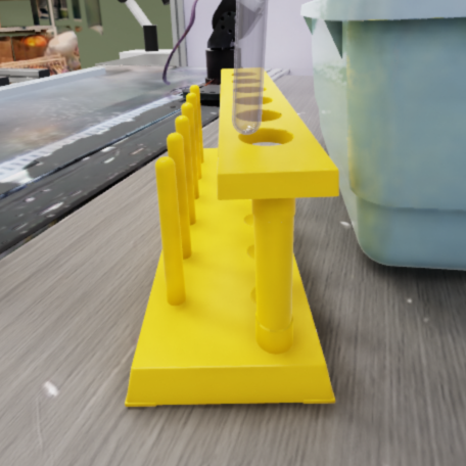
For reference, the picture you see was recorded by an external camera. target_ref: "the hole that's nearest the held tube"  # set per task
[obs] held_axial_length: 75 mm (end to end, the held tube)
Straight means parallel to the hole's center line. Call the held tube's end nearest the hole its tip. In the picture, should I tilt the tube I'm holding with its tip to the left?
No

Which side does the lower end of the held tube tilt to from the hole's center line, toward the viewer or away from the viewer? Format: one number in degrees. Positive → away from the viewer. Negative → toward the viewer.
-6

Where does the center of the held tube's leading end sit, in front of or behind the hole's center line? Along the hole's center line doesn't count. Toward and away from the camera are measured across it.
in front

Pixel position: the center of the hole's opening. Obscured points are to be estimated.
[265, 136]

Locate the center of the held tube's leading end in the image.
[245, 134]

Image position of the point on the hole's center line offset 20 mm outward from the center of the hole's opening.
[265, 87]

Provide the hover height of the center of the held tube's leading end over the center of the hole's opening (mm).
2.2 mm

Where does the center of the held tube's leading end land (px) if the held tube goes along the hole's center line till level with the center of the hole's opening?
[246, 139]

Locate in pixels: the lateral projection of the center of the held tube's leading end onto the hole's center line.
[265, 131]

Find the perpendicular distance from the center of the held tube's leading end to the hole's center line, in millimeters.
8.8 mm
